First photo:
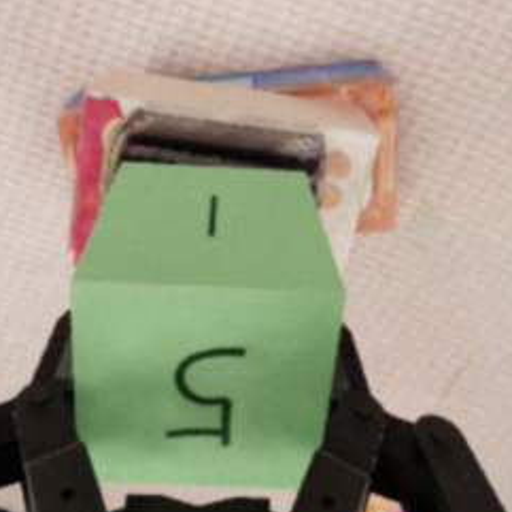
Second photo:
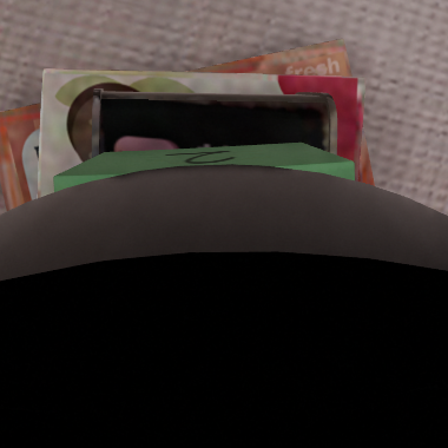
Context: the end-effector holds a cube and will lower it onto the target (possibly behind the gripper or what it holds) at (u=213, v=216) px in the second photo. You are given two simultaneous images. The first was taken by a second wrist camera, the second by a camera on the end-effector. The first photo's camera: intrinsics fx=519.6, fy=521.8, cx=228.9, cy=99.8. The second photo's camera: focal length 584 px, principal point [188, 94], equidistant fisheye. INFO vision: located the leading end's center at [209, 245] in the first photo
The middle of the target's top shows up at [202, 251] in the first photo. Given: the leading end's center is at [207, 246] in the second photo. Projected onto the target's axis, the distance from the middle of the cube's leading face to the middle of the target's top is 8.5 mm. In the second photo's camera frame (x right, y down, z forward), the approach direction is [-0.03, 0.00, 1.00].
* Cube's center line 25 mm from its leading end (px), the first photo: [207, 287]
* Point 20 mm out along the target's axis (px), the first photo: [197, 281]
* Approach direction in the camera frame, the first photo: [0.04, -0.29, 0.96]
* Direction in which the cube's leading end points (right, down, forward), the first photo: [-0.01, -0.31, 0.95]
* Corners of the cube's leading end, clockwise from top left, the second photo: [102, 152], [303, 142], [307, 330], [116, 339]
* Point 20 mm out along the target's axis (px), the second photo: [218, 229]
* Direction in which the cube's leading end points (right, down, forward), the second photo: [0.02, 0.02, 1.00]
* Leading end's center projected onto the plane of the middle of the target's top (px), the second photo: [206, 240]
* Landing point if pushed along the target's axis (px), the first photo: [211, 234]

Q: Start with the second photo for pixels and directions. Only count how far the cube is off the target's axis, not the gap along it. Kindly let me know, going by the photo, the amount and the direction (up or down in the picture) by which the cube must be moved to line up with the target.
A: Up, 8.8 mm

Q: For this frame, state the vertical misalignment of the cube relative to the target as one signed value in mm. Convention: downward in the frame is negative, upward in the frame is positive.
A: -8.8 mm

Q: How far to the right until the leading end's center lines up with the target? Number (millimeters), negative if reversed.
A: 2.8

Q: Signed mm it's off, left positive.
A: 2.8 mm

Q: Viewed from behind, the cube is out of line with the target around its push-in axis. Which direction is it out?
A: Counterclockwise

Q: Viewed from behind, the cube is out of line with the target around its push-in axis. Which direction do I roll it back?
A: Clockwise
